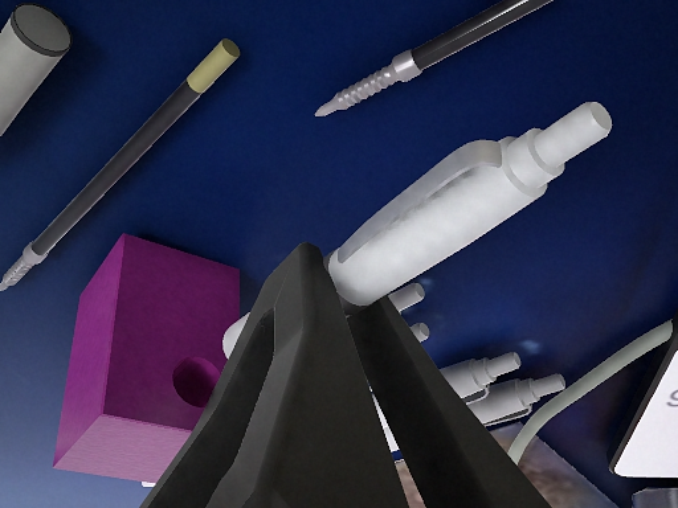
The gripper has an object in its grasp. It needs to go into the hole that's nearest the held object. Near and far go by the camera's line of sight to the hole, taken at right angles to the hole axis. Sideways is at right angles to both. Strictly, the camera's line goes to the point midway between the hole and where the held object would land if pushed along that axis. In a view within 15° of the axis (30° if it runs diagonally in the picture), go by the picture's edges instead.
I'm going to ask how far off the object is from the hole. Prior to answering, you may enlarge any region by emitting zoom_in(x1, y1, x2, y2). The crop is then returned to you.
zoom_in(110, 270, 290, 450)
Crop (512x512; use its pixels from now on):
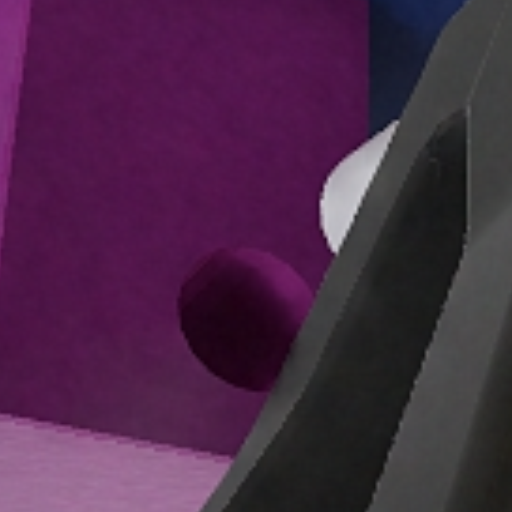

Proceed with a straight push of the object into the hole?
No. Swing the object's rear end 5° up in the image and 7° farther from the camera, pivoting on its leading end. Shift the object 2 mm up in the image and 1 mm closer to the camera. Then push it straight in.
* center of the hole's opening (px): (251, 318)
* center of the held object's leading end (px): (387, 219)
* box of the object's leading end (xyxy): [320, 150, 451, 289]
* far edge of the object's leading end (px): (432, 177)
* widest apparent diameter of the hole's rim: 157 px
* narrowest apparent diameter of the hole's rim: 131 px
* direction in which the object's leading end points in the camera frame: [-0.56, 0.40, 0.73]
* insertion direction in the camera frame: [-0.56, 0.53, 0.64]
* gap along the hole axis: 20 mm
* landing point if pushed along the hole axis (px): (274, 325)
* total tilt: 9°
